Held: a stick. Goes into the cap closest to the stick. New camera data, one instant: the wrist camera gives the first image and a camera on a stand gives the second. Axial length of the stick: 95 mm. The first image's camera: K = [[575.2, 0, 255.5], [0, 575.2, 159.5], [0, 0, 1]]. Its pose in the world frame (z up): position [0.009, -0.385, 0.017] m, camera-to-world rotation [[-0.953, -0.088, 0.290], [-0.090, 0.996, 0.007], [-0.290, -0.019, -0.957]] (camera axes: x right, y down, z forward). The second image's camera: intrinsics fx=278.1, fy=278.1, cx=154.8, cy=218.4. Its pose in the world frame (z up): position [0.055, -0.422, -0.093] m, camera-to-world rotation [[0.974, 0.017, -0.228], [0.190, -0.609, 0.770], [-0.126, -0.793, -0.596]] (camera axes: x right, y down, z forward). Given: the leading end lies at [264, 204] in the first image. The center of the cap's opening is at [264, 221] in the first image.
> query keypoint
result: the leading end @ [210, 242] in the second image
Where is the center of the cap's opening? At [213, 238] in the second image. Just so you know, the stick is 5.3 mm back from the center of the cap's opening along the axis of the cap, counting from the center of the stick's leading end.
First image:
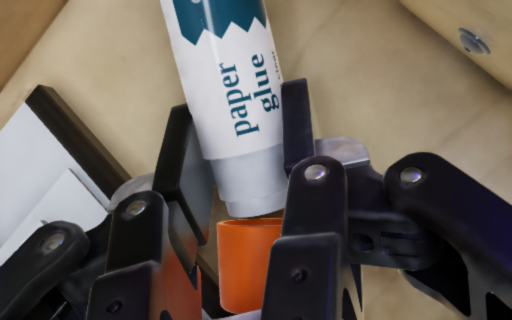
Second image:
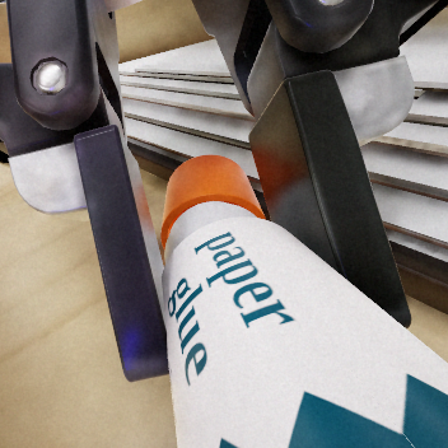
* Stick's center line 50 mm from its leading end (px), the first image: [218, 27]
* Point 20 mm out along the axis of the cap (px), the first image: [263, 152]
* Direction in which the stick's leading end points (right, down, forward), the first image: [0.24, 0.95, 0.17]
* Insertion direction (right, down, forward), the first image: [0.02, 1.00, -0.03]
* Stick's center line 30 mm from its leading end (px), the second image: [261, 338]
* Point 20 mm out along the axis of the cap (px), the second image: [221, 303]
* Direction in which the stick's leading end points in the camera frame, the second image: [-0.05, -0.37, 0.93]
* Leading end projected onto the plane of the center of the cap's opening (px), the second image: [209, 228]
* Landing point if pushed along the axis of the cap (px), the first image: [264, 223]

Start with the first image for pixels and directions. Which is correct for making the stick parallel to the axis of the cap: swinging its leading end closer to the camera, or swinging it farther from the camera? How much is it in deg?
Closer, 12°

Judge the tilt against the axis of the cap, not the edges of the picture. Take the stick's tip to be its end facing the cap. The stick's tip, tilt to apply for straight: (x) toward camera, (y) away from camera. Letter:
x

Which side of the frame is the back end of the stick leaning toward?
Left

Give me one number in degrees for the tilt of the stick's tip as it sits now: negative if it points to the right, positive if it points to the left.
-13°

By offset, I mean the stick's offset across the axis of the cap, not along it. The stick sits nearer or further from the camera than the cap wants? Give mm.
Nearer, 3.6 mm.

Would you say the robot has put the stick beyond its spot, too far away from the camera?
No
